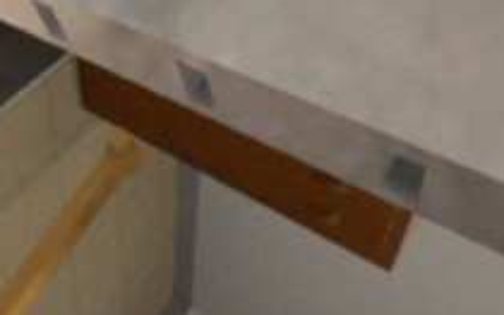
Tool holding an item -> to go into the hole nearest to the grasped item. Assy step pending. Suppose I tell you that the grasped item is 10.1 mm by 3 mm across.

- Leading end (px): (133, 143)
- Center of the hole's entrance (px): (196, 86)
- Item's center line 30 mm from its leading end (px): (23, 290)
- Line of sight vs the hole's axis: 68°
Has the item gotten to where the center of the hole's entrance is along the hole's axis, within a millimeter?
No
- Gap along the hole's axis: 15.4 mm
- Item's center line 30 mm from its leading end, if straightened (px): (26, 293)
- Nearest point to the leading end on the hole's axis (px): (148, 155)
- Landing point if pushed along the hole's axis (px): (181, 74)
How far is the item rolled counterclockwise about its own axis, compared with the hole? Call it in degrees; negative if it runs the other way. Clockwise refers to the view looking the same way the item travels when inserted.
-1
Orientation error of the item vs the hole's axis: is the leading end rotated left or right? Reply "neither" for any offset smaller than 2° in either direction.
neither
